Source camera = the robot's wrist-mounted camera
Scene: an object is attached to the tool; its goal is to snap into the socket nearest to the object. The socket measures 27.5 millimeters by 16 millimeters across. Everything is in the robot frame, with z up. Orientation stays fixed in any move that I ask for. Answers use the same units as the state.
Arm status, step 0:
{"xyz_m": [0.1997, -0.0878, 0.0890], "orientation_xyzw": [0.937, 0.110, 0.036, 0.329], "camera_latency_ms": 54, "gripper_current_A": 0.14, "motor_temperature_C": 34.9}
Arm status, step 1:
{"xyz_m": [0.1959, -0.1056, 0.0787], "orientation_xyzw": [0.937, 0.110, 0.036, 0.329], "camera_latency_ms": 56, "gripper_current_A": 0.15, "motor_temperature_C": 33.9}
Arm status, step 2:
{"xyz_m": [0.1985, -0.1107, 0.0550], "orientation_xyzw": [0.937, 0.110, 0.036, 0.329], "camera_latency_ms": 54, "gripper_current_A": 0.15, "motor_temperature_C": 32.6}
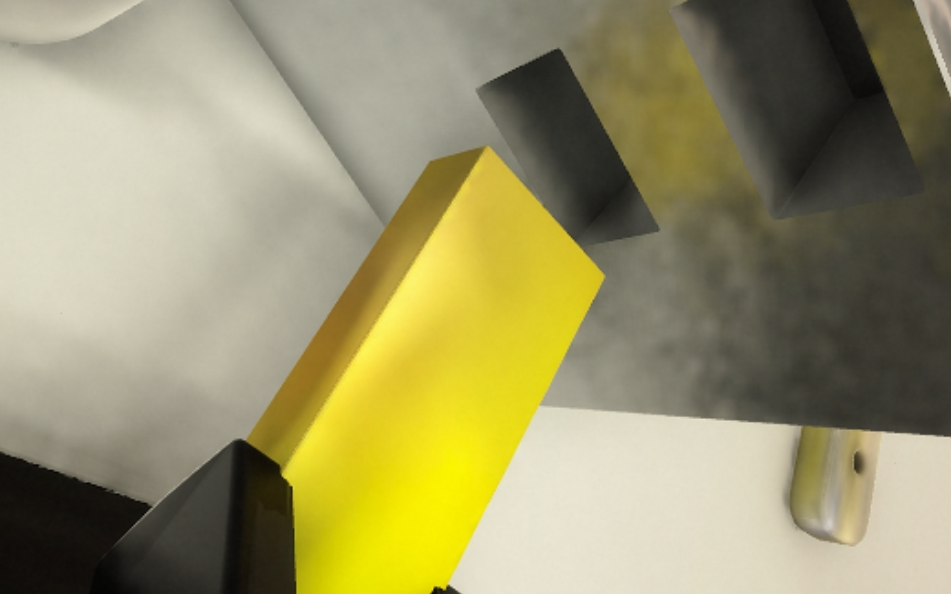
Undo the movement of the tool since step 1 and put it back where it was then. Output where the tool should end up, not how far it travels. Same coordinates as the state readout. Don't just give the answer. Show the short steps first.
Now at [0.1985, -0.1107, 0.0550]
Move by [-0.0026, 0.0051, 0.0237]
x: 0.1985 - 0.0026 = 0.1959
y: -0.1107 + 0.0051 = -0.1056
z: 0.0550 + 0.0237 = 0.0787
So: [0.1959, -0.1056, 0.0787]

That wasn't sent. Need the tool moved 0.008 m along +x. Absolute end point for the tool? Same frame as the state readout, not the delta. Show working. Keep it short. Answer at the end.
Now at [0.1985, -0.1107, 0.0550]
Move by [0.0080, 0.0000, 0.0000]
x: 0.1985 + 0.0080 = 0.2065
y: -0.1107 + 0.0000 = -0.1107
z: 0.0550 + 0.0000 = 0.0550
So: [0.2065, -0.1107, 0.0550]
